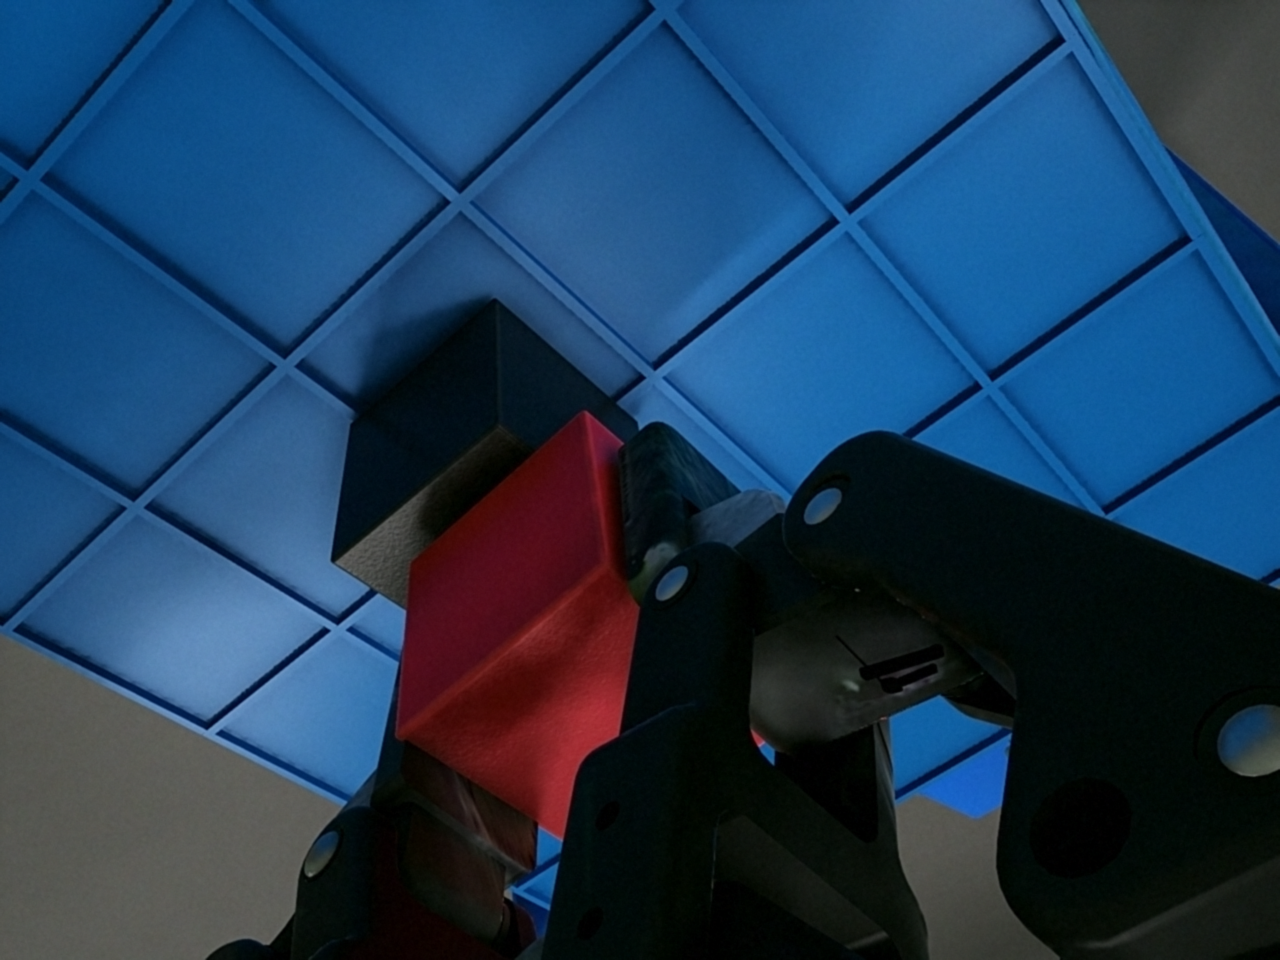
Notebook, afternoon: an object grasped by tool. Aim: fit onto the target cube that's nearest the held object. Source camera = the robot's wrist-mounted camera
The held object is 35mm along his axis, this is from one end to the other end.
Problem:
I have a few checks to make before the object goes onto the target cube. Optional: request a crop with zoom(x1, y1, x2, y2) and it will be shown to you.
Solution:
zoom(290, 210, 1030, 950)
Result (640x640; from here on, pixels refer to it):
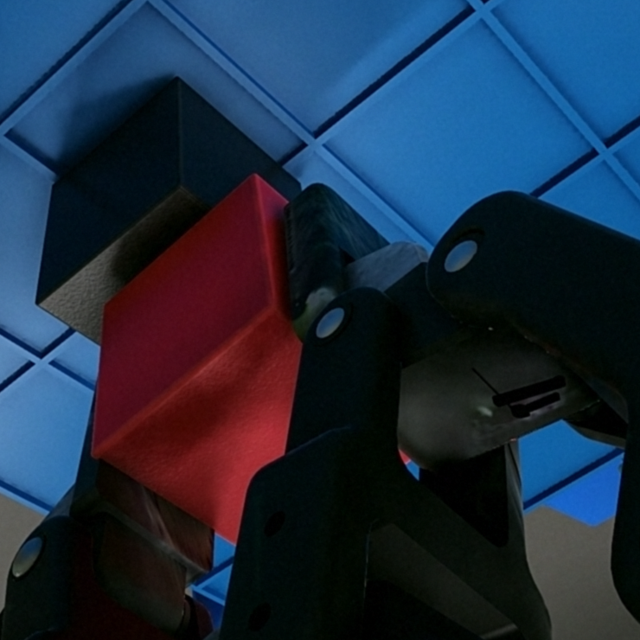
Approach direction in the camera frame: [-0.11, -0.62, 0.78]

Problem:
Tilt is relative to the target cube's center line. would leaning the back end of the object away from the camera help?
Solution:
yes
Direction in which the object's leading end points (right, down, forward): [-0.11, -0.54, 0.84]
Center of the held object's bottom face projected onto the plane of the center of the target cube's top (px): [250, 285]
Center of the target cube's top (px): [180, 301]

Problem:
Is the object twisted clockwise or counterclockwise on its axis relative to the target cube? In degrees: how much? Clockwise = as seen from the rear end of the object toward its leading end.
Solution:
1 deg counterclockwise
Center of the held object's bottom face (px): [251, 299]

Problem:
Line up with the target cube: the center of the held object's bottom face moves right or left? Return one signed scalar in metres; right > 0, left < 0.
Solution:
-0.0120

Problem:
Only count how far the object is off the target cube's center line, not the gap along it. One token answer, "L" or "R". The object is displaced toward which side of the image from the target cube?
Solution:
R
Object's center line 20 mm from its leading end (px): [261, 377]
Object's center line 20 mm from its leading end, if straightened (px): [260, 387]
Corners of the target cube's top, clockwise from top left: [31, 305], [179, 182], [324, 298], [181, 401]

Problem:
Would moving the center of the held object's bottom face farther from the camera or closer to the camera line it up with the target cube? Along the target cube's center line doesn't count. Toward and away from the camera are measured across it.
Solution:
Farther

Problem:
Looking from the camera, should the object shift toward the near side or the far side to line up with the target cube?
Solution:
Far side
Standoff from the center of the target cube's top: 0.0037 m
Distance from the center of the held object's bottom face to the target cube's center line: 0.0123 m
